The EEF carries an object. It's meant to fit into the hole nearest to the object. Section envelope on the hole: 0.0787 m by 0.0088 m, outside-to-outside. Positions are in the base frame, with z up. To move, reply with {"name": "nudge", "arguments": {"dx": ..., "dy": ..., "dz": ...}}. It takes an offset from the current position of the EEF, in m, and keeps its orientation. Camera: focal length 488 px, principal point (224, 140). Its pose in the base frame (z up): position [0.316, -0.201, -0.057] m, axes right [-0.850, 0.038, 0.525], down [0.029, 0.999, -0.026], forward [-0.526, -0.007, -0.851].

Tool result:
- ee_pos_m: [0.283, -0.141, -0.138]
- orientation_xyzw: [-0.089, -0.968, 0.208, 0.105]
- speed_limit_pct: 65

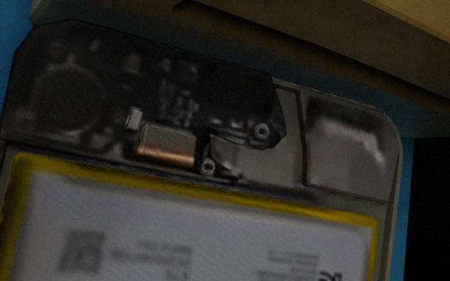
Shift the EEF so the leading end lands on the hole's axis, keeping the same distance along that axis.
{"name": "nudge", "arguments": {"dx": -0.020, "dy": 0.005, "dz": 0.010}}
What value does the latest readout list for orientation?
[-0.089, -0.968, 0.208, 0.105]
